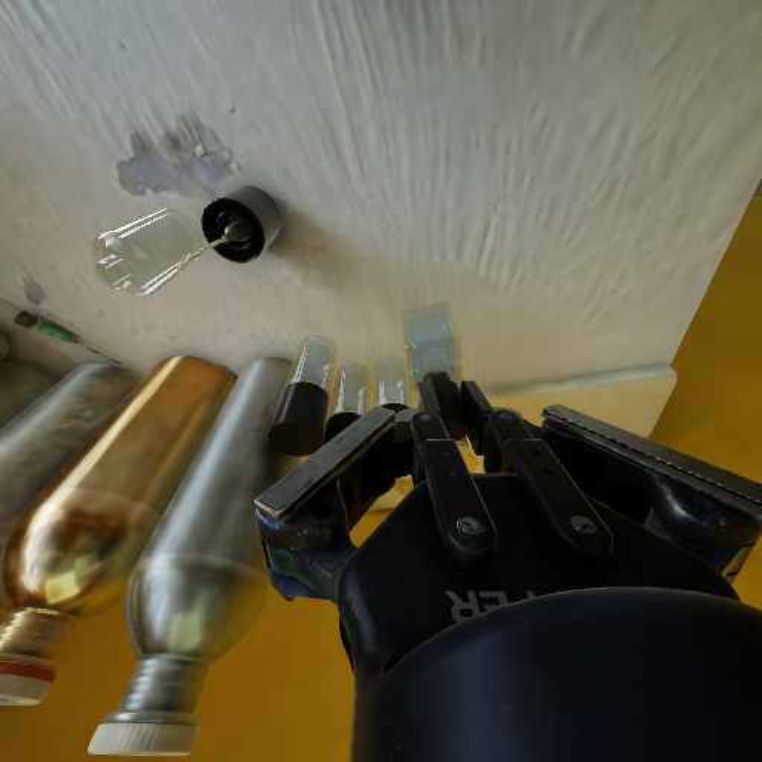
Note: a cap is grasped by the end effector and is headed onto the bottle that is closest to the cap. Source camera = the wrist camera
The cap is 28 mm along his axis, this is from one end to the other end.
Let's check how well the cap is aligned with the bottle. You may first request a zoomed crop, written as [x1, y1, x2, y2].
[380, 320, 530, 470]
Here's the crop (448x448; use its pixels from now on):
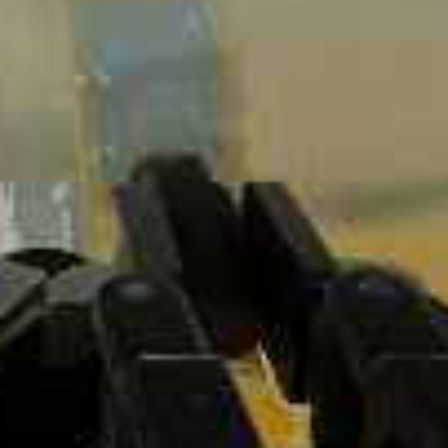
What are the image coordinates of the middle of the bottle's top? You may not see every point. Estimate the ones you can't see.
[170, 137]
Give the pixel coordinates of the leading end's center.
[185, 215]
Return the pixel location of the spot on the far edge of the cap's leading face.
[192, 248]
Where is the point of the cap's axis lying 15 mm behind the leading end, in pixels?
[197, 277]
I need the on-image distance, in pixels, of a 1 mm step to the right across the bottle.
5.0
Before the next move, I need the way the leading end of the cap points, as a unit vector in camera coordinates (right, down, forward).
[-0.01, -0.69, 0.72]
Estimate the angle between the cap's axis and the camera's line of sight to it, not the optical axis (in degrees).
47°
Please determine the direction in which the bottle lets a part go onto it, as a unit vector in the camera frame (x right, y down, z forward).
[0.00, -0.64, 0.77]
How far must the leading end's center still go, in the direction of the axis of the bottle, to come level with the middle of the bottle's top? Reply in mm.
21.8 mm
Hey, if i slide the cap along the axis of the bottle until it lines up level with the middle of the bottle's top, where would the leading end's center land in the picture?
[169, 144]
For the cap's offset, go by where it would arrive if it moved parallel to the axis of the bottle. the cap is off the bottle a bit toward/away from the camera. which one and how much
away, 1.7 mm
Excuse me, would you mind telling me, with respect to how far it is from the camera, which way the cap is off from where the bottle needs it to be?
Too far from the camera
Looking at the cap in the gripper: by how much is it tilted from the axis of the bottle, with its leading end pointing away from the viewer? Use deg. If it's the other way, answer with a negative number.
-4
